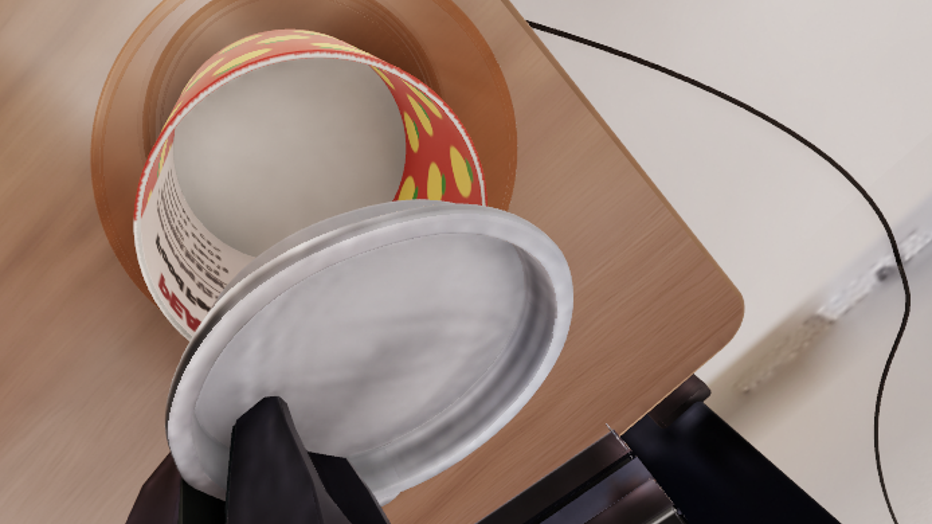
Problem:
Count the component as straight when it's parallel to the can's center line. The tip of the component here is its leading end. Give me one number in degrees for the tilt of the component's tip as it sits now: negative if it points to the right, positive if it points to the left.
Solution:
+6°
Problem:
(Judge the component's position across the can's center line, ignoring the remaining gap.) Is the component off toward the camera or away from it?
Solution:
away
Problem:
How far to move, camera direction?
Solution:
15.9 mm toward the camera.
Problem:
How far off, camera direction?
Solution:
15.9 mm too far from the camera.
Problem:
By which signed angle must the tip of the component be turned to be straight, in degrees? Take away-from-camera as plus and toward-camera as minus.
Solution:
+18°
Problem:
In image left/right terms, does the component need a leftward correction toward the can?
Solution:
Yes
